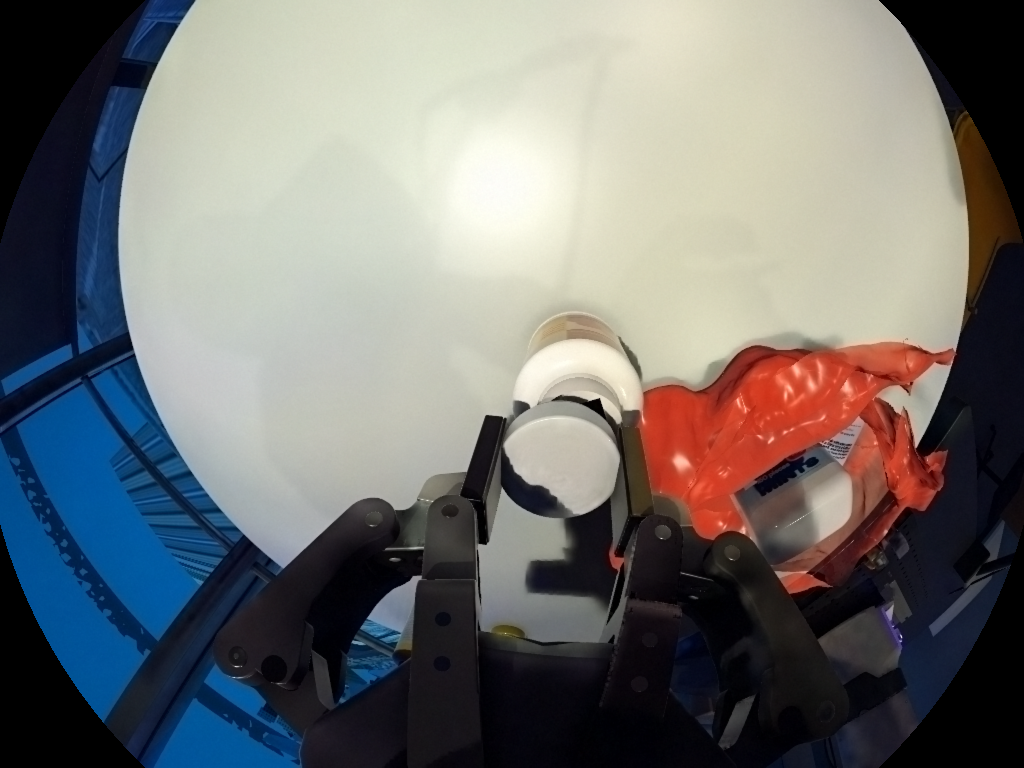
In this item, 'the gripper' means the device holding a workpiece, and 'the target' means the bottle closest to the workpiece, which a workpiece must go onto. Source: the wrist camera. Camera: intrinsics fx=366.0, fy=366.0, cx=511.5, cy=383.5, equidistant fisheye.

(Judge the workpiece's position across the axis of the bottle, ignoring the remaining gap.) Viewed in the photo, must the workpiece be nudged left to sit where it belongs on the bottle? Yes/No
No
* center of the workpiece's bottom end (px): (559, 447)
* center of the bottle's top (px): (579, 431)
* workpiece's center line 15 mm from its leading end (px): (559, 471)
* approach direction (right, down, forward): [0.14, -0.37, 0.92]
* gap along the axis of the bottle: 6.1 mm
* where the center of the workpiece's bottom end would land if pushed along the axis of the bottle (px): (560, 438)
